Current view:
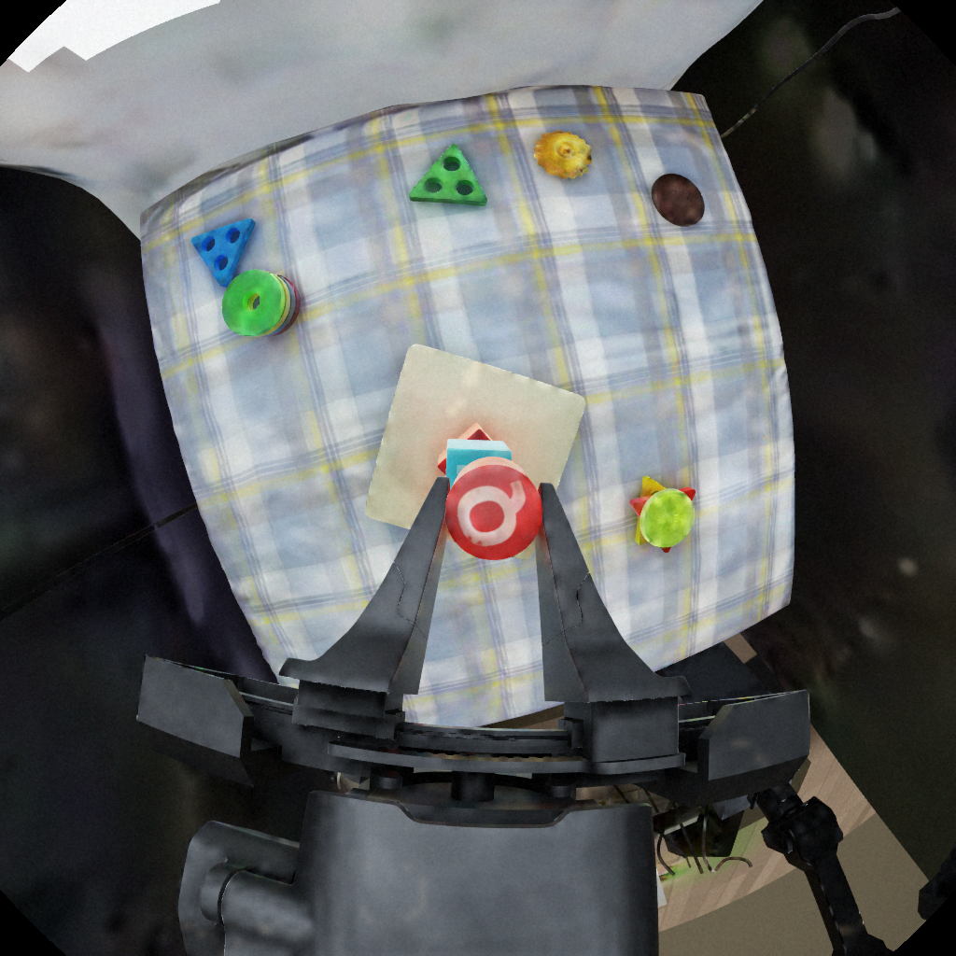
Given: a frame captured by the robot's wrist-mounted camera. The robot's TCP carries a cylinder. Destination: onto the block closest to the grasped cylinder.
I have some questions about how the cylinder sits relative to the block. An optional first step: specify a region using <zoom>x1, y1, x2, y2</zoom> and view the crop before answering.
<zoom>400, 380, 560, 540</zoom>
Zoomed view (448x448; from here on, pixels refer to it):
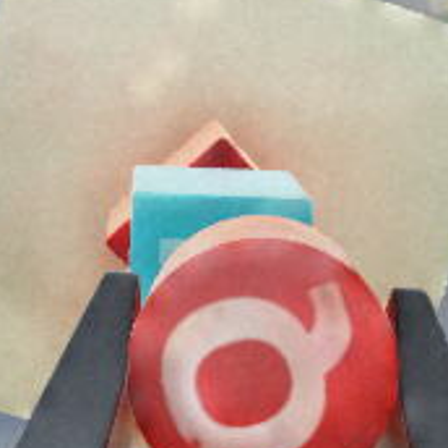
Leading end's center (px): [259, 329]
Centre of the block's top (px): [219, 286]
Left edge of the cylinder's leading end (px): [144, 329]
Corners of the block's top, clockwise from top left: [131, 191], [315, 198], [303, 377], [124, 371]
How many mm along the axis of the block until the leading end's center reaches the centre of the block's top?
Hard to tell from nearly end-on: probably 26 to 47 mm. A side view would settle it.
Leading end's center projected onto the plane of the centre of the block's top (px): [239, 272]
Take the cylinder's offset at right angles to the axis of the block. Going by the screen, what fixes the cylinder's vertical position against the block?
Bring it lower
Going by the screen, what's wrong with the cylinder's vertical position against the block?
It's high
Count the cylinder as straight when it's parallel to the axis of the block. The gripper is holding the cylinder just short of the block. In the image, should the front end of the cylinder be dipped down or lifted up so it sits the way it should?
up
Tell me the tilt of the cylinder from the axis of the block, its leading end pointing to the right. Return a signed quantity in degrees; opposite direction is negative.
4
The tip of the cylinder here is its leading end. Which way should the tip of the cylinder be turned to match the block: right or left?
Left
